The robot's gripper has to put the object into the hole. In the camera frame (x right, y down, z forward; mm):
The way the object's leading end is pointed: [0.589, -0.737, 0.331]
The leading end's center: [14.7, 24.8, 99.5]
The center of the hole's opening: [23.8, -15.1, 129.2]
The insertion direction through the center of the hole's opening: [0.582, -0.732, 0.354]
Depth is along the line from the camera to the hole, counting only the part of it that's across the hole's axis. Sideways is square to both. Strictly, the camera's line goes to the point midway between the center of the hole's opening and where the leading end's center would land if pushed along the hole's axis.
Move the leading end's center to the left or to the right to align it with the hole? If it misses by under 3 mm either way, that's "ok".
Left

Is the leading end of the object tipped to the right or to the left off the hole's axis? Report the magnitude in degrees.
0°

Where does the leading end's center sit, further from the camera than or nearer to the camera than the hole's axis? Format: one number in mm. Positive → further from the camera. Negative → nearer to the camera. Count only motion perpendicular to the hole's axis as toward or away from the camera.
-11

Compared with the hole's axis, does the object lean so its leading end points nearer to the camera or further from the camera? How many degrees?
Nearer, 1°
